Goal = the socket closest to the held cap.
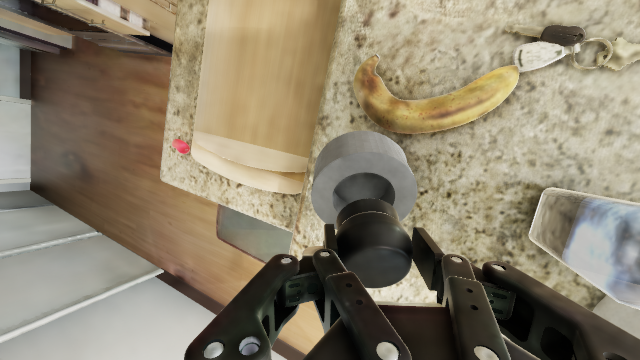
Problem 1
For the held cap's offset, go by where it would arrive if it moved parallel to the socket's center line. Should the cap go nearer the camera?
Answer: No
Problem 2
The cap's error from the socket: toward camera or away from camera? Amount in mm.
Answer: Toward camera, 5.2 mm.
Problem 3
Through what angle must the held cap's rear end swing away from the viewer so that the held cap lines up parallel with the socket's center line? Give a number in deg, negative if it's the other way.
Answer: 1
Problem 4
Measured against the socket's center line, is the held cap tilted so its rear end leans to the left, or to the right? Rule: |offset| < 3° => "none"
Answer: none
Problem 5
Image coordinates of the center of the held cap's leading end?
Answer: (366, 222)
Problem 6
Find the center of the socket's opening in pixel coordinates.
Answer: (363, 198)
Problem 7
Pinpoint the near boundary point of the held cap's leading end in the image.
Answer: (363, 198)
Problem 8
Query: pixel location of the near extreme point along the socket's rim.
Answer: (359, 172)
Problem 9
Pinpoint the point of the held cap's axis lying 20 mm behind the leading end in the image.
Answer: (370, 242)
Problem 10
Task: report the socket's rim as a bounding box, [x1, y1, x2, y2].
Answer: [331, 172, 395, 221]
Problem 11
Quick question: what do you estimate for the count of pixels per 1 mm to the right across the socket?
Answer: 1.1
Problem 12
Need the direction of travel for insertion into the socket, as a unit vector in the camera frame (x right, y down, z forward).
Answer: [0.05, -0.56, 0.82]
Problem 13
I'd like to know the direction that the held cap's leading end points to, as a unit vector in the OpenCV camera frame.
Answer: [0.04, -0.55, 0.84]
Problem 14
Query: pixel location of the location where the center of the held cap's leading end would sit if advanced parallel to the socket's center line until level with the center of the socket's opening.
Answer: (362, 194)
